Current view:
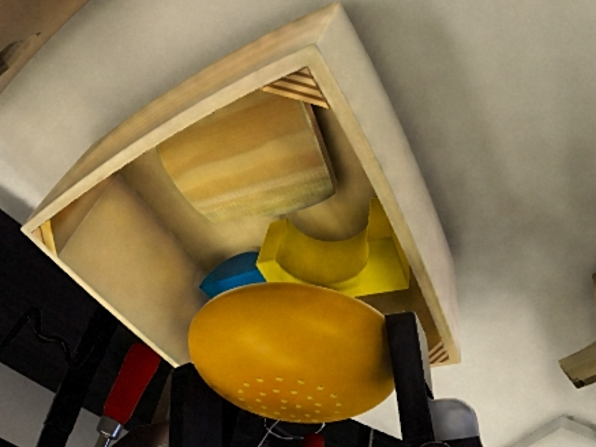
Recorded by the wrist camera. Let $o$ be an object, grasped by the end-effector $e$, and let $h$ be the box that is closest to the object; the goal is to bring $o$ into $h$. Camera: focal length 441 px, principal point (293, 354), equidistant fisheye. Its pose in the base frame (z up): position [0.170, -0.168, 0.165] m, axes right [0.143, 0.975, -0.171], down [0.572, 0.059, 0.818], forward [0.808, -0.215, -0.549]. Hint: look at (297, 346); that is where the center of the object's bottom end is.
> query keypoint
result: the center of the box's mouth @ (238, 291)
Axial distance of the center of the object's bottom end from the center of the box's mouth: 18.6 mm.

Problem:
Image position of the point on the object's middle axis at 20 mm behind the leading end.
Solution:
(289, 400)
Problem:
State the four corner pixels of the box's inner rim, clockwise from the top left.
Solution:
(30, 232), (307, 65), (450, 359), (212, 393)
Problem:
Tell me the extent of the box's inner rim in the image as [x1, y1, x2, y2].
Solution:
[30, 65, 450, 393]
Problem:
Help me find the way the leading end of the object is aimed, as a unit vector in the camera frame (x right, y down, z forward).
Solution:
[0.13, -0.86, 0.49]
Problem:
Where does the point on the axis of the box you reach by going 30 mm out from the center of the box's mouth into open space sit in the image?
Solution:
(216, 360)
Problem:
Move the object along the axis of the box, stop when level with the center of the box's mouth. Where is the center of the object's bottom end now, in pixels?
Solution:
(306, 304)
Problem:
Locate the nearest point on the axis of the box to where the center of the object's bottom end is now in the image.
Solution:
(225, 332)
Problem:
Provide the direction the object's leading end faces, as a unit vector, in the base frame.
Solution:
[-0.08, -0.03, -1.00]
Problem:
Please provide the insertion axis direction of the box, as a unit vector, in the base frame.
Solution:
[0.00, 0.00, -1.00]
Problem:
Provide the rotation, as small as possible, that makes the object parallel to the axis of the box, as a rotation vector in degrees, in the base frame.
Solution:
[2, -4, 0]
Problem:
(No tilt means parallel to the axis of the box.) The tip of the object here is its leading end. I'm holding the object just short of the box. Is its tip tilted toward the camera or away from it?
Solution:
Toward the camera.
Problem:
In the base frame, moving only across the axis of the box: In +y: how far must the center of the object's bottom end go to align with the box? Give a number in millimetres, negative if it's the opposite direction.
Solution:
-24
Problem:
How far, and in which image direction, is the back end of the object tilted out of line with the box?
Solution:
3° to the right
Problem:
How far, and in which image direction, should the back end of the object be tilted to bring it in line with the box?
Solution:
3° to the left
